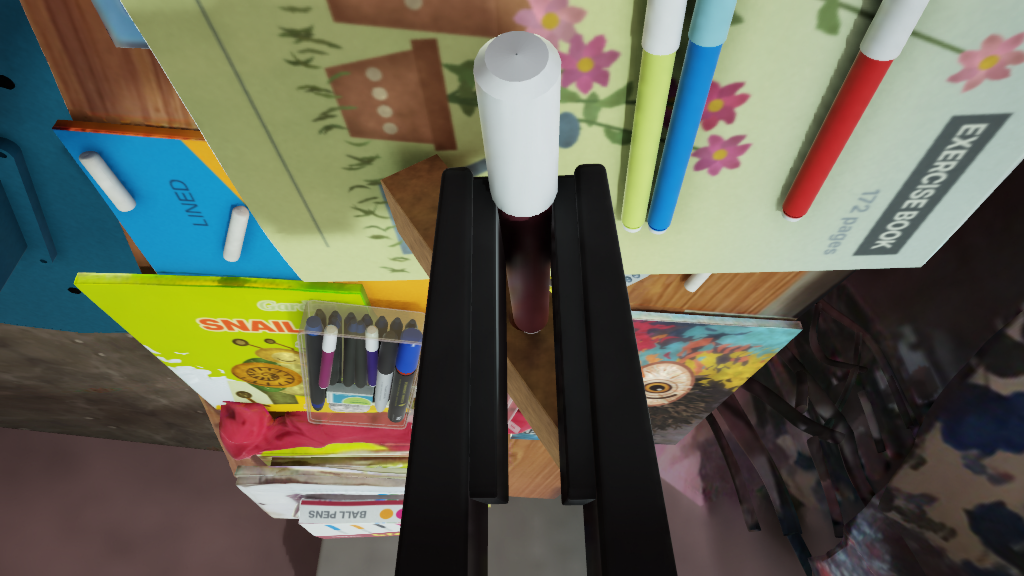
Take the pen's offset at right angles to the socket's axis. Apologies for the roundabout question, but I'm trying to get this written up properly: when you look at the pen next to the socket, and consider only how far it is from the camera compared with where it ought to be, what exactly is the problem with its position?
It's too close to the camera
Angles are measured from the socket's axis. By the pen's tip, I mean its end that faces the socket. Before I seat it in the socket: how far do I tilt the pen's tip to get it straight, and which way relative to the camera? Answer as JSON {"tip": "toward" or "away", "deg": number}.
{"tip": "toward", "deg": 14}
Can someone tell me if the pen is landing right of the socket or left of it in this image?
It's landing right of it.
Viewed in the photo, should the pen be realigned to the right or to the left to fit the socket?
Left
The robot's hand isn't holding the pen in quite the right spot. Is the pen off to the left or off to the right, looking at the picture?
It's off to the right.
